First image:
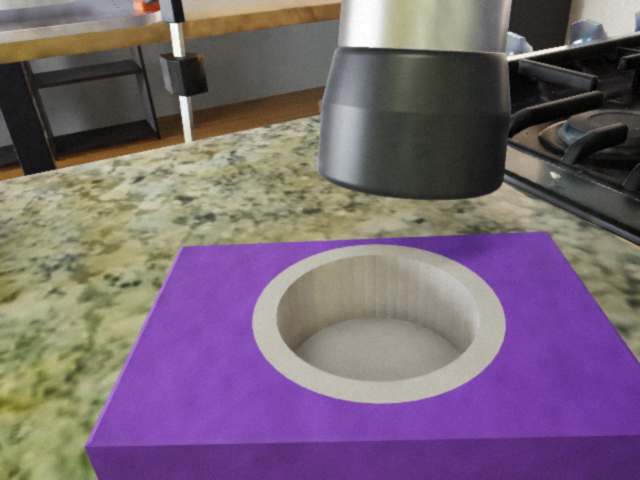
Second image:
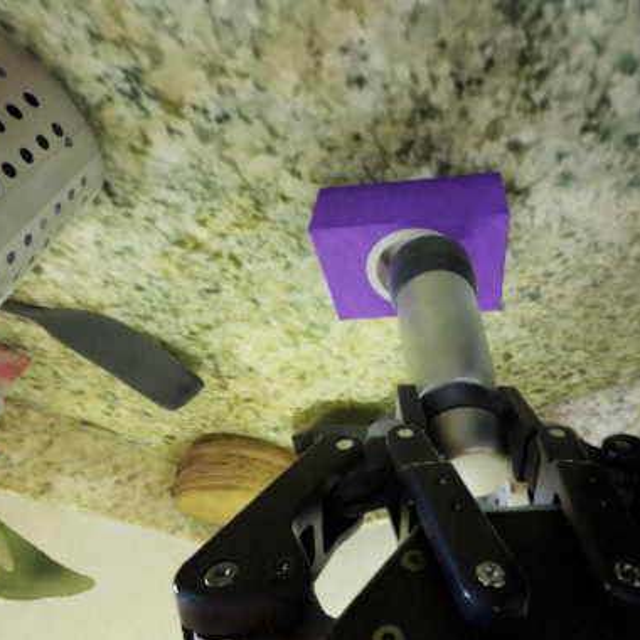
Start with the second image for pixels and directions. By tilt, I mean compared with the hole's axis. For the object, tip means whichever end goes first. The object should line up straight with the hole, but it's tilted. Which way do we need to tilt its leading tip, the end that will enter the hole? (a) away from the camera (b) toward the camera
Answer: b
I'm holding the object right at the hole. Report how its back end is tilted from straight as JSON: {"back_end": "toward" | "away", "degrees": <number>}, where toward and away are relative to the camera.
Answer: {"back_end": "toward", "degrees": 11}
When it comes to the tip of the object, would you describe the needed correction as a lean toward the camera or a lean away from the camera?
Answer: Toward
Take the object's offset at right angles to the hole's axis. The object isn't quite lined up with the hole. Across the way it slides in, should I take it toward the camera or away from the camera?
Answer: away
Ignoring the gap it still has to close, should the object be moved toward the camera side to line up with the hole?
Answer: No
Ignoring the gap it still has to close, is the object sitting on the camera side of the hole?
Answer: Yes
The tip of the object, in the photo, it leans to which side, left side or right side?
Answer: left
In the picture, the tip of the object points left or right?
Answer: left
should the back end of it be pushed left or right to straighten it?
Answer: left
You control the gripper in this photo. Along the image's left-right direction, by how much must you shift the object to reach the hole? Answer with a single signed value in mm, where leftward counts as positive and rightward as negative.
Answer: +9 mm
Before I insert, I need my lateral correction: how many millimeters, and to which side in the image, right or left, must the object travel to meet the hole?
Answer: 9 mm, left
